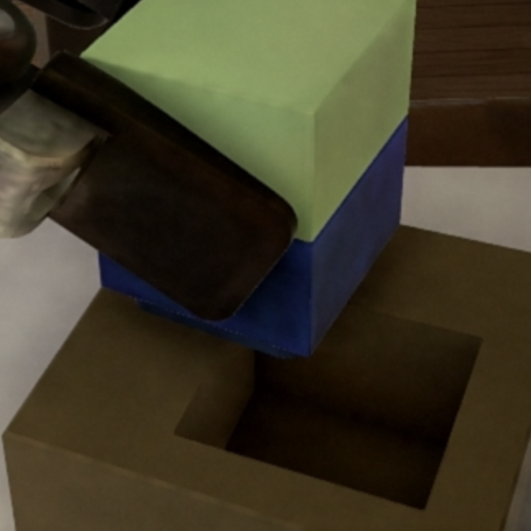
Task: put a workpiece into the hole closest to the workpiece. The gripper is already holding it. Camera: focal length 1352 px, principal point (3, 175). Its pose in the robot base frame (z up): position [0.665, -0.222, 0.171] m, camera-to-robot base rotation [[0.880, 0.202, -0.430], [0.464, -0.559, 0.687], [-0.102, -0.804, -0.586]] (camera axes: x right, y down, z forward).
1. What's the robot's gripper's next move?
Roll the workpiece 6.6° anticlockwise, as seen from its upper end. Shift the workpiece 11.3 mm to the right and 18.9 mm toward the viewer. Then push it straight in.
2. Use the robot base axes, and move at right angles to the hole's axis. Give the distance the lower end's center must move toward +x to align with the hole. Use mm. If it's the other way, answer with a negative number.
16.3
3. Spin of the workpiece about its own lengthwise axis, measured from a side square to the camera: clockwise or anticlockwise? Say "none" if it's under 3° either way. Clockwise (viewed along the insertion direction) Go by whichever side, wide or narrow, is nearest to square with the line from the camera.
Clockwise
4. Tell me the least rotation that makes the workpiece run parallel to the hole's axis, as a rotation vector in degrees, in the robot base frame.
[0, 1, 0]
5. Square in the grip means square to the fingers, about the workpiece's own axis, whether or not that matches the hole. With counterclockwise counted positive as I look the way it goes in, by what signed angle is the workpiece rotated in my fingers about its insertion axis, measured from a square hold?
-6.8°
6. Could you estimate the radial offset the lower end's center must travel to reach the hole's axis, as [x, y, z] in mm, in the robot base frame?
[16.3, -14.8, 0.0]
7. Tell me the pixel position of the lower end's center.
(251, 280)
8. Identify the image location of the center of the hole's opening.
(331, 385)
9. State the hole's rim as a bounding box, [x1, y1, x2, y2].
[172, 281, 483, 511]
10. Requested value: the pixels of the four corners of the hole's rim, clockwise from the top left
(255, 281), (483, 337), (424, 511), (172, 434)
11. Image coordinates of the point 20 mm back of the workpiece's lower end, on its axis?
(250, 168)
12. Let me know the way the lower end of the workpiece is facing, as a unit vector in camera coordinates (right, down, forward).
[0.11, 0.81, 0.58]
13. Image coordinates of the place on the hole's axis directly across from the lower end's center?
(332, 377)
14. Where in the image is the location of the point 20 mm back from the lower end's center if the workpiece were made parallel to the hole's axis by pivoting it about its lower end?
(252, 169)
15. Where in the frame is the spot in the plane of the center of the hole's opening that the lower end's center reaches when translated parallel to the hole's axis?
(251, 287)
